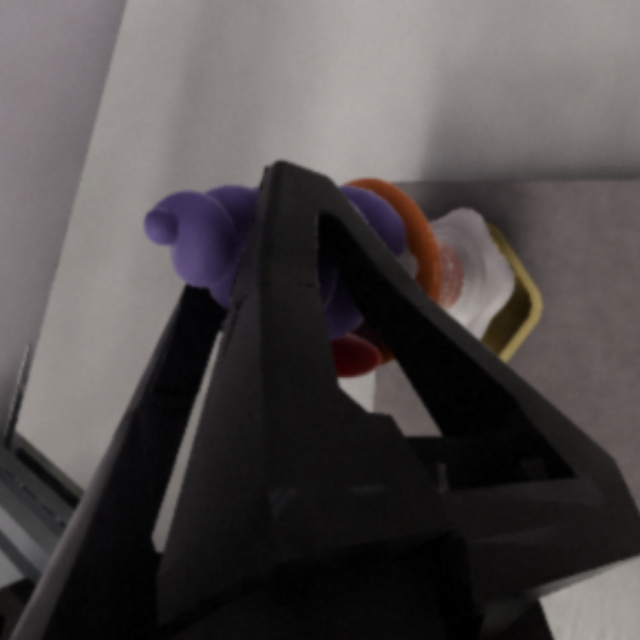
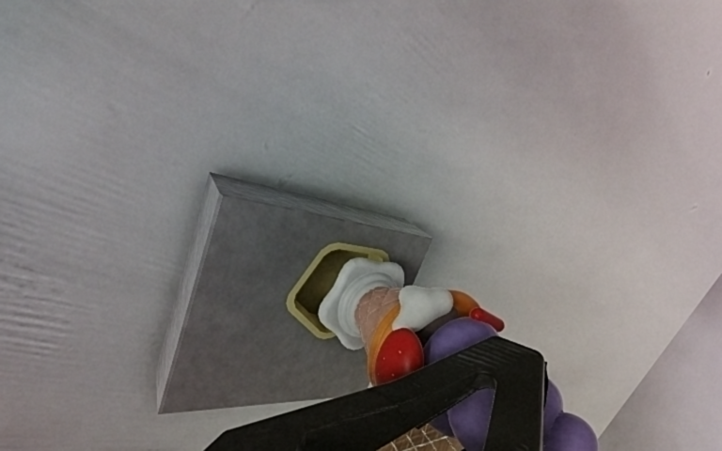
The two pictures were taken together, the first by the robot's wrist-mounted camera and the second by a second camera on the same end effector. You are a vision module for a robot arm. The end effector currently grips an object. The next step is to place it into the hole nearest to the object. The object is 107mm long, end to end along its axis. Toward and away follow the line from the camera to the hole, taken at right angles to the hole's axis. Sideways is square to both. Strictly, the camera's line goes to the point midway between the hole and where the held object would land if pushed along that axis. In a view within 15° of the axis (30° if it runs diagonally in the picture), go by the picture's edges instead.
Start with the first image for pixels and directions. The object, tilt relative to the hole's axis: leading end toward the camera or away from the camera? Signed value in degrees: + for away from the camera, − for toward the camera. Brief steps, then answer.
Leading end at (454, 277)
50 mm back along its center line: (341, 273)
If it were straight, that would be at (369, 276)
The difference has a component of 29.5 px away from the camera
At about 3.37 px/mm, that's 29.5 / 3.37 = 8.8 mm
Its rear end leans asin(8.8 / 50) = 10° that way, so its leading end points toward the camera
Final answer: -10
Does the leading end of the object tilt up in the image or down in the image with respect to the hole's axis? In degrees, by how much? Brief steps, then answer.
Leading end at (454, 277)
50 mm back along its center line: (341, 273)
If it were straight, that would be at (369, 276)
The difference has a component of 4.4 px up in the image
At about 4.11 px/mm, that's 4.4 / 4.11 = 1.1 mm
Its rear end leans asin(1.1 / 50) = 1° that way, so its leading end points down in the image
Final answer: Down, 1°
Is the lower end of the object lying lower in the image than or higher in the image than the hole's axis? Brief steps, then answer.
Leading end at (454, 277), hole at (464, 298)
Gap along the axis ≈ 7.5 mm
Pushed straight in, it lands at (463, 277)
Its miss has a component of 21.0 px up in the image
Scale that way ≈ 3.13 px/mm
Offset = 21.0 / 3.13 = 6.7 mm
Final answer: Higher
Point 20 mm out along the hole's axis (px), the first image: (437, 300)
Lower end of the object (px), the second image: (363, 300)
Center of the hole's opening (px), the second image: (343, 291)
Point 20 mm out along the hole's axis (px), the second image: (364, 317)
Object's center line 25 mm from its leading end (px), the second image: (397, 325)
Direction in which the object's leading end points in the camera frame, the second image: [-0.51, -0.22, 0.83]
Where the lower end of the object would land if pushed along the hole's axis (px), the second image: (355, 291)
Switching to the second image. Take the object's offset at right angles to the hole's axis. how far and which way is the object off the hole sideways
4.3 mm right
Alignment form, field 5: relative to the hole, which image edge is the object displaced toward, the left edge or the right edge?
Right edge
